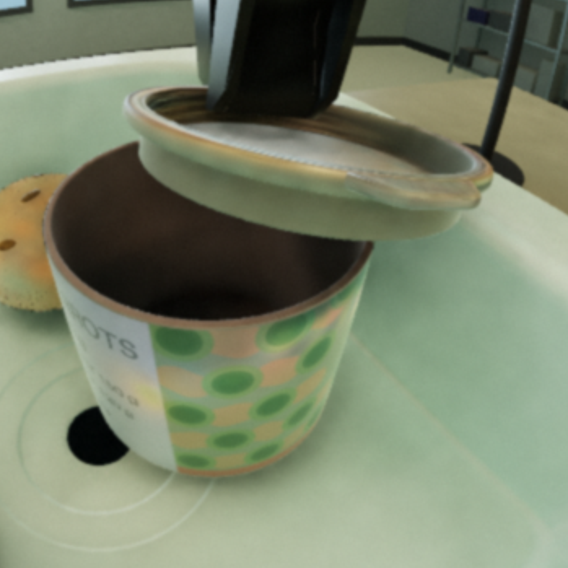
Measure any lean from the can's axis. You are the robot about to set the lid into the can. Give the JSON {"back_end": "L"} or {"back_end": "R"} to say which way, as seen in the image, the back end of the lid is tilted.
{"back_end": "R"}
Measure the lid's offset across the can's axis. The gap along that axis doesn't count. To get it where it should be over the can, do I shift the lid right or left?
left
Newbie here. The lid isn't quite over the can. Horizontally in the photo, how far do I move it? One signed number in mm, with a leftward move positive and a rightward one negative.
+16.7 mm
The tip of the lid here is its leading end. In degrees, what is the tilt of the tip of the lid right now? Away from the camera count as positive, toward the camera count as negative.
-12.1°
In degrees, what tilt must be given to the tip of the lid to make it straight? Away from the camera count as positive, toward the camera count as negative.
+12.1°
